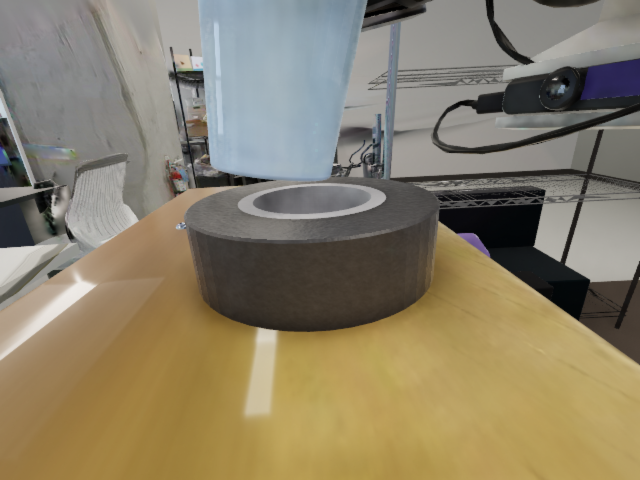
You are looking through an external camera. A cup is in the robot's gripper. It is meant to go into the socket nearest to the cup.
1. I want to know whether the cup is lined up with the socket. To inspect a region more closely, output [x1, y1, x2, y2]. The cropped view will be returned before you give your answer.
[110, 0, 450, 340]
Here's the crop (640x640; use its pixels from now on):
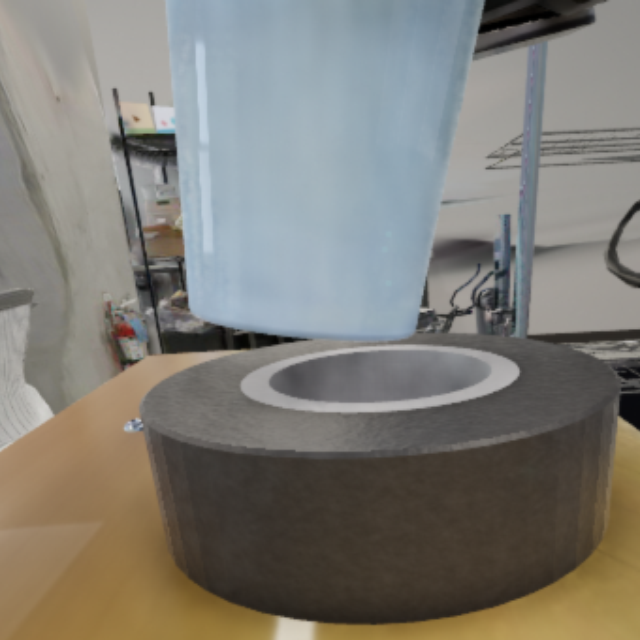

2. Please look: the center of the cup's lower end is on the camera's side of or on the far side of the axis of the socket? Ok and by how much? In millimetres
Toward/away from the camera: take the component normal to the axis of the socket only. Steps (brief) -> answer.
Bottom at (305, 323), socket at (380, 371)
Gap along the axis ≈ 10.8 mm
Pushed straight in, it lands at (311, 384)
Its miss has a component of 7.8 px towards the camera
Scale that way ≈ 1.28 px/mm
Offset = 7.8 / 1.28 = 6.1 mm
So: camera's side, 6.1 mm

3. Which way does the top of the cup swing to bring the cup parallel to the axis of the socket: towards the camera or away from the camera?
towards

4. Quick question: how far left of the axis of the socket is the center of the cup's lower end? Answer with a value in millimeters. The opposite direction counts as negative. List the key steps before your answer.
Bottom at (305, 323), socket at (380, 371)
Gap along the axis ≈ 10.8 mm
Pushed straight in, it lands at (311, 384)
Its miss has a component of 69.3 px left
Scale that way ≈ 5.43 px/mm
Offset = 69.3 / 5.43 = 12.8 mm
So: 12.8

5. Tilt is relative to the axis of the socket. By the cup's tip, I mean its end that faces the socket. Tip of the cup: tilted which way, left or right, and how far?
9° to the left
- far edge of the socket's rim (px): (373, 350)
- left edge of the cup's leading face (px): (191, 311)
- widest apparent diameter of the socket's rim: 222 px
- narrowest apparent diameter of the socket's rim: 52 px
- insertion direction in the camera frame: [0.05, 0.93, 0.36]
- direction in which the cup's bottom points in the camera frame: [-0.11, 0.94, 0.31]
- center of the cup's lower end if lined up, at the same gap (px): (377, 314)
